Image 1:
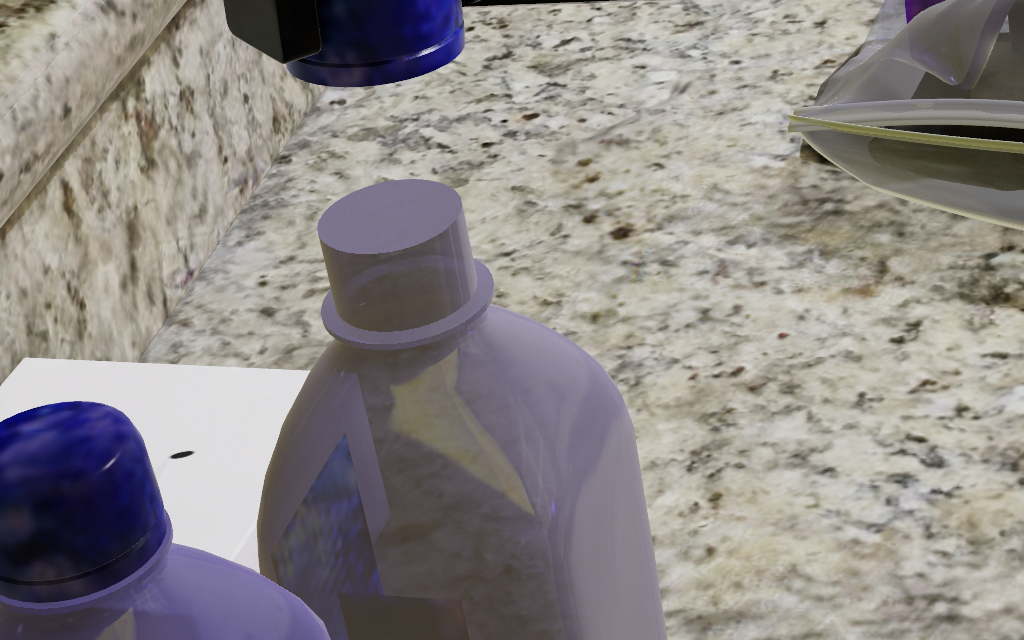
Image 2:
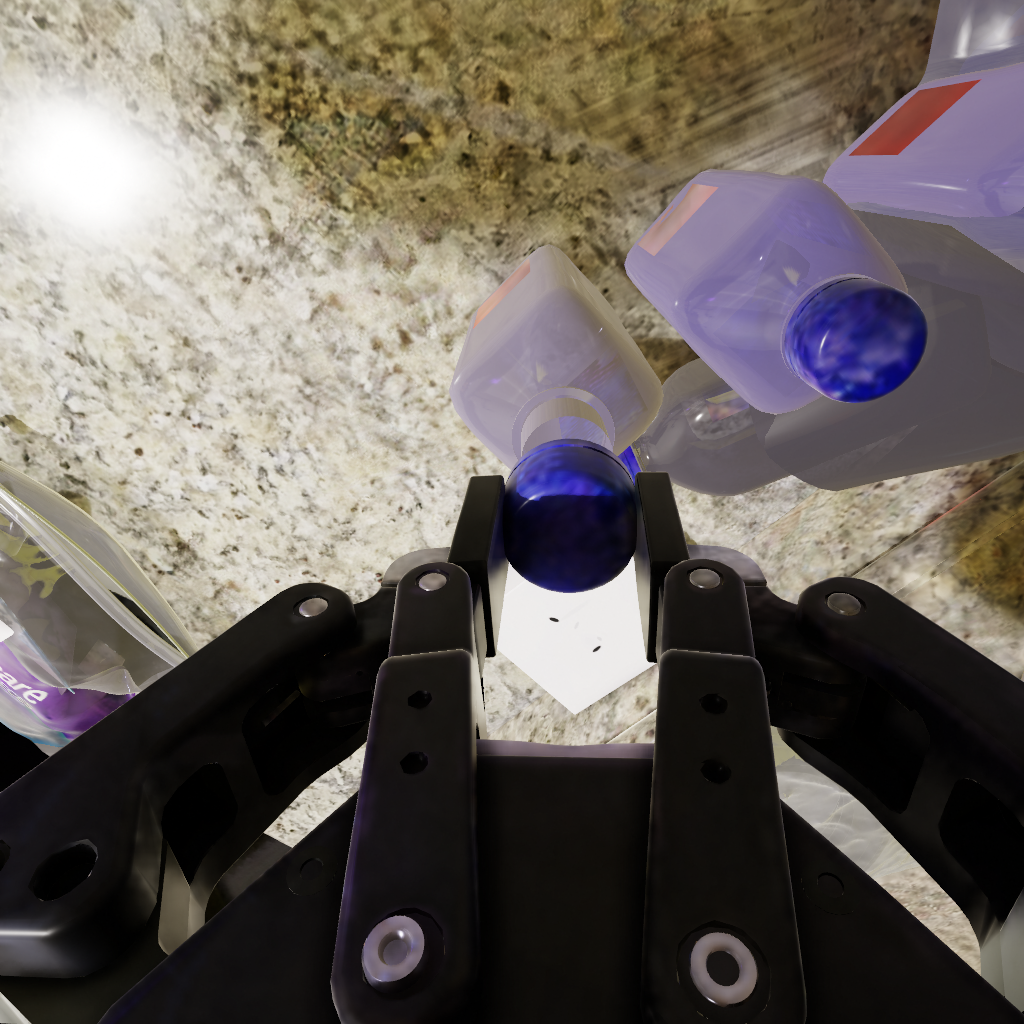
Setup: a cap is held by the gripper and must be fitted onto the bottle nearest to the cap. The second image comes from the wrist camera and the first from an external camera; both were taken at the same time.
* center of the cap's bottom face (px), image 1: (375, 51)
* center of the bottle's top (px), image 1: (389, 215)
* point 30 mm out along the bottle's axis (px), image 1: (354, 63)
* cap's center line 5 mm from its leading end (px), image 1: (371, 24)
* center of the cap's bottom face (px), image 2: (569, 498)
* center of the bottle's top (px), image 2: (567, 459)
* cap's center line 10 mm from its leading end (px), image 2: (568, 520)
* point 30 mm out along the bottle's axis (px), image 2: (576, 510)
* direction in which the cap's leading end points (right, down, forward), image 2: [0.09, -0.50, 0.86]
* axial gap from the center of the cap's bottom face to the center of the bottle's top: 33.1 mm
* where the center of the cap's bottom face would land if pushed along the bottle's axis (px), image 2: (559, 443)
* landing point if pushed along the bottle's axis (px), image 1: (413, 220)

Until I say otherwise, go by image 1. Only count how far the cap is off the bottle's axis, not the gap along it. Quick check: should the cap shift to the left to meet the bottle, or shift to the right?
It should shift to the left.

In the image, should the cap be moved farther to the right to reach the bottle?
No

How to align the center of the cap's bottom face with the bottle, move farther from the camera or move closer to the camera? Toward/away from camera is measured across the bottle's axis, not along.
farther

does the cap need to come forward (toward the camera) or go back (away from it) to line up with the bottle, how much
back, 3.9 mm

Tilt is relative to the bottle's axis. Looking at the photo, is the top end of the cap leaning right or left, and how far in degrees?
Right, 4°

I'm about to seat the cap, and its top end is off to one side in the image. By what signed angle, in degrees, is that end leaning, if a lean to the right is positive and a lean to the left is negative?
4°

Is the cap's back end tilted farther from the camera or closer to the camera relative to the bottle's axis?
farther

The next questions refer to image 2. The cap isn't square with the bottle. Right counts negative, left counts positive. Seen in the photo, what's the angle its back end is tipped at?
5°
